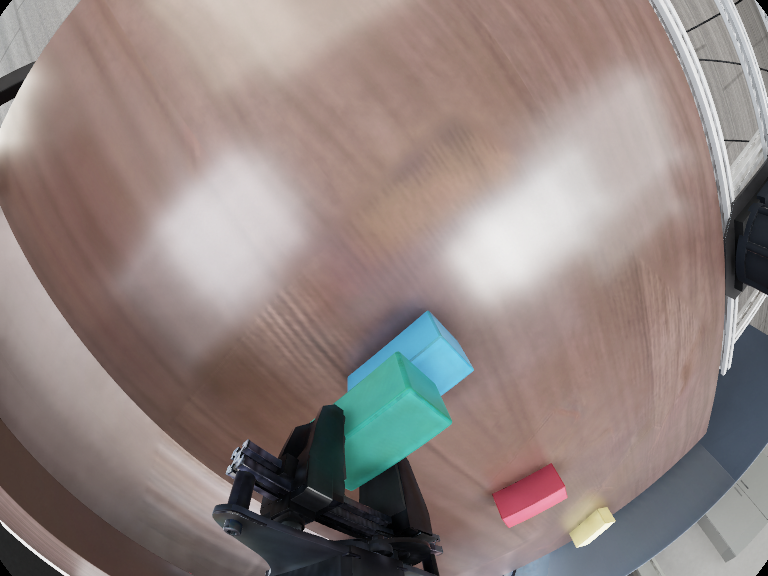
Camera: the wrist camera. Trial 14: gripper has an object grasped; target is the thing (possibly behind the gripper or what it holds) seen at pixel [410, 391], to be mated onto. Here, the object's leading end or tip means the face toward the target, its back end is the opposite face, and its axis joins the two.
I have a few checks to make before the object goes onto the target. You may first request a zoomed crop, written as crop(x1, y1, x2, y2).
crop(200, 240, 520, 560)
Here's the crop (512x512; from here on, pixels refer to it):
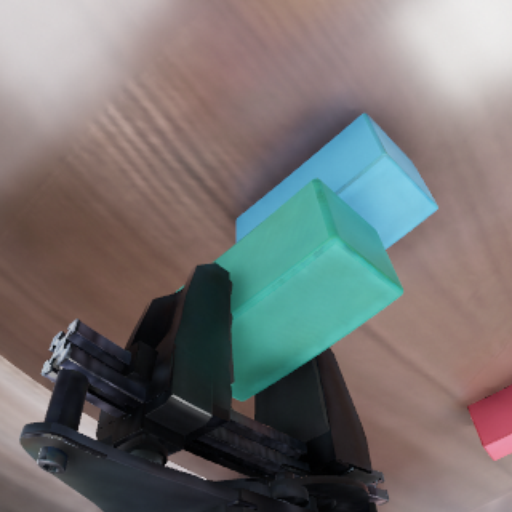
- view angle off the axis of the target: 40°
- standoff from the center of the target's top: 3.0 mm
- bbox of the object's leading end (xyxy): [170, 174, 379, 336]
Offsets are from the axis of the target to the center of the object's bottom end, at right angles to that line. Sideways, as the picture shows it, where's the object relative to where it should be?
Too far left
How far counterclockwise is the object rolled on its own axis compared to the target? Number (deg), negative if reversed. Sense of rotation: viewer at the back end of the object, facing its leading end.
0
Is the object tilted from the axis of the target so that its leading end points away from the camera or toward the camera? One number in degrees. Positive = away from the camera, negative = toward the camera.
+1
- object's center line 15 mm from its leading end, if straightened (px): (275, 299)
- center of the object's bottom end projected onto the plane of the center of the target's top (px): (272, 258)
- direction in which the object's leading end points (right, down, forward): [-0.13, -0.33, 0.94]
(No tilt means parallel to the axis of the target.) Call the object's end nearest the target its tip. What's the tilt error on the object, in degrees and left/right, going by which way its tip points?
2° left
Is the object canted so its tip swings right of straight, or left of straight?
Left
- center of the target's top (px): (337, 242)
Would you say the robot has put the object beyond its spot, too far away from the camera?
Yes
